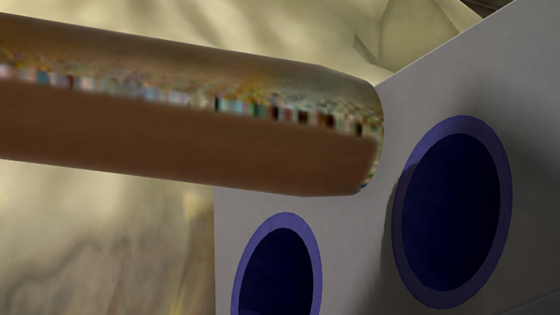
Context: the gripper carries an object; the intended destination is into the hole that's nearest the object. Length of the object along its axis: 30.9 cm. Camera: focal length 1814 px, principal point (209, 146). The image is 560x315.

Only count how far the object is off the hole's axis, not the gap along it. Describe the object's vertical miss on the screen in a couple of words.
Too far up

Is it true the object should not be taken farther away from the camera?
Yes

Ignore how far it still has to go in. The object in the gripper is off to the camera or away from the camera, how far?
Away from the camera, 14.2 mm.

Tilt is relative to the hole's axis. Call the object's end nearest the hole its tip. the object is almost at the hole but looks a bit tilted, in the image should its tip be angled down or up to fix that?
its tip should be angled down.
